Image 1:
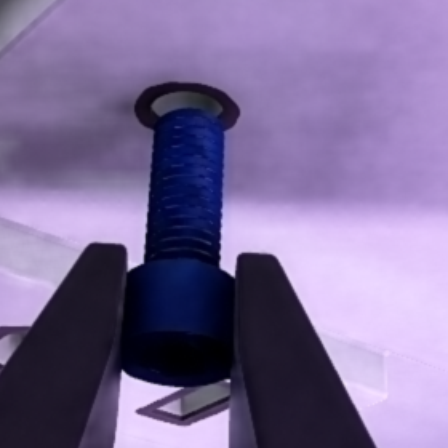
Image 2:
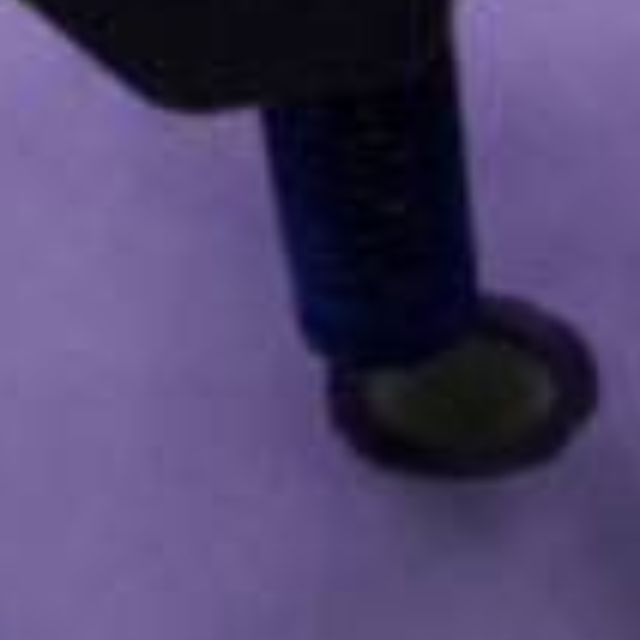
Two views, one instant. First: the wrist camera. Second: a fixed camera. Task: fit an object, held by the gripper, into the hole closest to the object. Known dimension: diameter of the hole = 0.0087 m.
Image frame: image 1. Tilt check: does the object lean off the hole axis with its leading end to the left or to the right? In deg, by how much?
0.8° right
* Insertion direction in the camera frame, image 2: [-0.10, 0.62, 0.78]
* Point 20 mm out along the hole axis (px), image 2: (455, 19)
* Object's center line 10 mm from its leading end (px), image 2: (364, 135)
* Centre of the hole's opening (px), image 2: (461, 382)
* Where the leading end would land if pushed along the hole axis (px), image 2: (392, 380)
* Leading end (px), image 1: (189, 129)
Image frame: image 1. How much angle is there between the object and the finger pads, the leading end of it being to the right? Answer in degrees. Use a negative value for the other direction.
+0.1
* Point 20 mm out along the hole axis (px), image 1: (180, 267)
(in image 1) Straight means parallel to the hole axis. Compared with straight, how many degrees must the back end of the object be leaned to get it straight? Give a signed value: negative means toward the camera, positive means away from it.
+3.8°
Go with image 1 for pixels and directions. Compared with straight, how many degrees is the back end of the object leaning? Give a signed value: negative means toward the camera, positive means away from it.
-3.8°
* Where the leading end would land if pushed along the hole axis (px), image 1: (190, 97)
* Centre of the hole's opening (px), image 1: (186, 111)
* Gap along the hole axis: 4.3 mm
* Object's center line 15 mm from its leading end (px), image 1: (182, 244)
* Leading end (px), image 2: (389, 311)
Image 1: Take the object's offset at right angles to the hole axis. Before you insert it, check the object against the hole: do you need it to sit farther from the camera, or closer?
Farther
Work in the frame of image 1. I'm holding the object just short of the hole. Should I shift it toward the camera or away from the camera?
I should shift it away from the camera.
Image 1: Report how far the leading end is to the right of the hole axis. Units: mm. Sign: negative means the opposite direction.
+0.4
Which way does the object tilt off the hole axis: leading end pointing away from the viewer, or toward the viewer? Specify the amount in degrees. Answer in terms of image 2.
1.2° away
